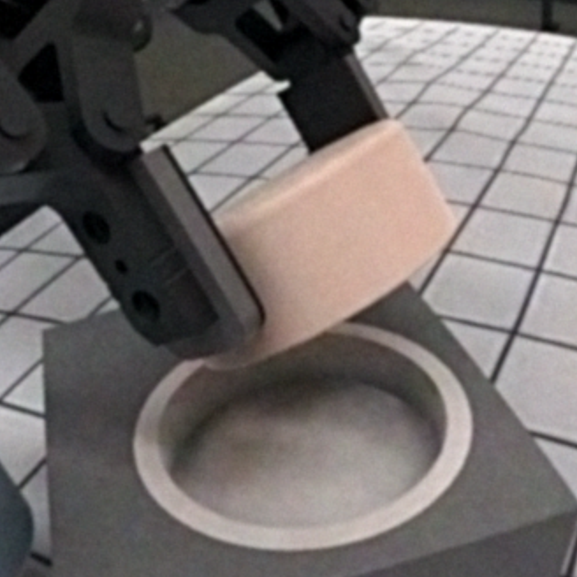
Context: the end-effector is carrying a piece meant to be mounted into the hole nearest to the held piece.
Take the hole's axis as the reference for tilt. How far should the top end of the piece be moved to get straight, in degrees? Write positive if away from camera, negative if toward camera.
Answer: -19°
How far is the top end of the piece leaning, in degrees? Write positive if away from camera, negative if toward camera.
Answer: +19°
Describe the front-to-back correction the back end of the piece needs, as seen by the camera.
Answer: Leaning toward the camera
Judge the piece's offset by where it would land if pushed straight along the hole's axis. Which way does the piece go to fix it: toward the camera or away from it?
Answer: Toward the camera, 14 mm.
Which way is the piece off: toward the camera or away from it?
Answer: Away from the camera, 14 mm.
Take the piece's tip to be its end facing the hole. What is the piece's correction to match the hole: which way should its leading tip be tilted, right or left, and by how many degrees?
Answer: Left, 25 degrees
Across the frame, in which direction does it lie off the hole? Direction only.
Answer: right
